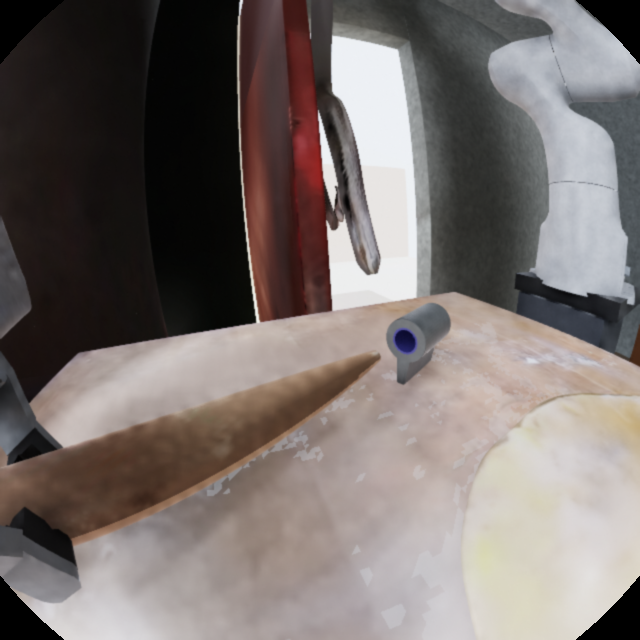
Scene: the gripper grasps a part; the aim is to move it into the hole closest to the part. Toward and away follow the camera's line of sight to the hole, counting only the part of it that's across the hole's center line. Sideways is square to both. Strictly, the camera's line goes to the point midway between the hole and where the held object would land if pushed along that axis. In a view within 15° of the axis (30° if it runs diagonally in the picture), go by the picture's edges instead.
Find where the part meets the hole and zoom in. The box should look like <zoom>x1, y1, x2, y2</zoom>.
<zoom>310, 290, 450, 430</zoom>
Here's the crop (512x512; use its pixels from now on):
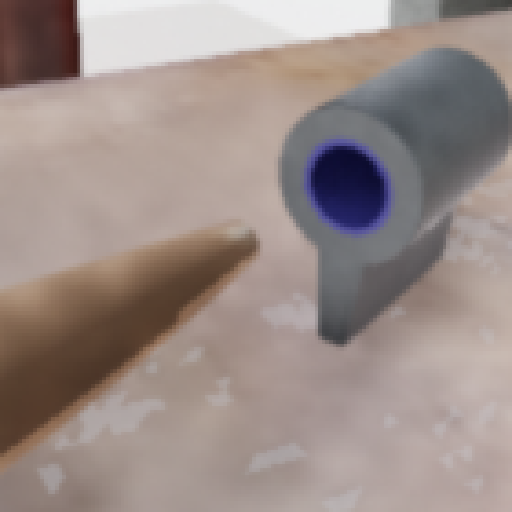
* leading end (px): (244, 239)
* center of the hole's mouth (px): (347, 187)
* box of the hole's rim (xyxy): [310, 146, 386, 228]
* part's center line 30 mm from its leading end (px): (90, 325)
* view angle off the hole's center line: 36 degrees
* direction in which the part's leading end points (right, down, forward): [0.72, -0.24, 0.65]
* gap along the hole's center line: 17.2 mm
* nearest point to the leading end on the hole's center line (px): (282, 231)
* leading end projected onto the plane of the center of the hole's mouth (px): (311, 196)
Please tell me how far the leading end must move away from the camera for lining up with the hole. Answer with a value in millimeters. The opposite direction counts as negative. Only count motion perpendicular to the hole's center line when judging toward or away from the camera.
-6.3
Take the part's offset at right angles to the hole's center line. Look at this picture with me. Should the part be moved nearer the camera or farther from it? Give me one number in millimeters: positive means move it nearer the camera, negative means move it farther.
+6.3 mm
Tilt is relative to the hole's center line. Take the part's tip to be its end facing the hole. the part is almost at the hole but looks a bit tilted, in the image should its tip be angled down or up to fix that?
its tip should be angled up.
